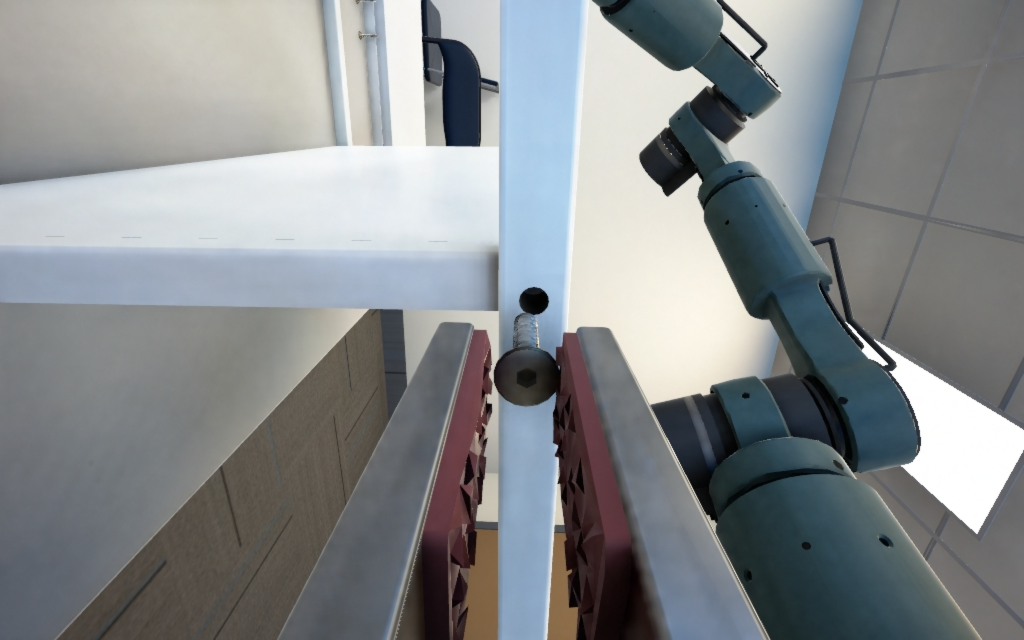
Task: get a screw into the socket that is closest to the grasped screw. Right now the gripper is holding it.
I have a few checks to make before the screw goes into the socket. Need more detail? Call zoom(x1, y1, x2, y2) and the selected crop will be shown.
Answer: zoom(440, 260, 620, 440)
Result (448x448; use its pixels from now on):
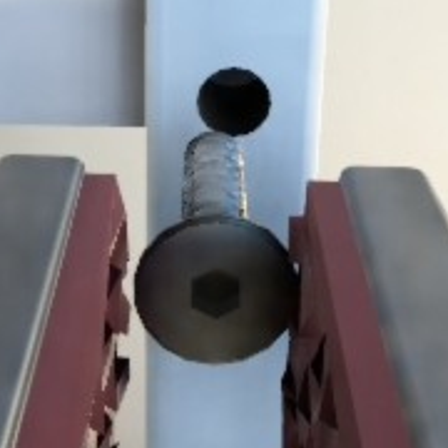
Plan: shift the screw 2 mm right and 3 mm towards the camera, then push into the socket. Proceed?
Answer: Not yet. Swing the screw's tail end 4° away from the camera, pivoting on its leading end. Then make that move, and slide it straight in.
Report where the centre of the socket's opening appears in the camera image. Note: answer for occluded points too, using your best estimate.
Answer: [233, 102]
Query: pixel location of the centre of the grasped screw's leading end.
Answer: [213, 155]
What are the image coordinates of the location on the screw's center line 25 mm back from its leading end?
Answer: [215, 288]
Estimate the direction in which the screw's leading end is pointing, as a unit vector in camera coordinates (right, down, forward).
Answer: [0.02, -0.33, 0.94]
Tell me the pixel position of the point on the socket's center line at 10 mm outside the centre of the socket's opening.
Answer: [235, 148]
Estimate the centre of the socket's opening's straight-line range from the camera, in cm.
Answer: 9.9 cm
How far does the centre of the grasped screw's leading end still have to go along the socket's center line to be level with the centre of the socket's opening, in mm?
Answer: 5 mm
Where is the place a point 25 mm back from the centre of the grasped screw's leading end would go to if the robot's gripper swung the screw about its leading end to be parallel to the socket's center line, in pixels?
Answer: [210, 312]
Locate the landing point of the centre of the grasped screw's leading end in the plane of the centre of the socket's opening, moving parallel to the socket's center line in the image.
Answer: [213, 133]
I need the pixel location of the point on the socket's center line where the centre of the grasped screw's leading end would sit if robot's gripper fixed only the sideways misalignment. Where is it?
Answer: [234, 123]
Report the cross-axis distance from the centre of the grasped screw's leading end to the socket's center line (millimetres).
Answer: 3 mm
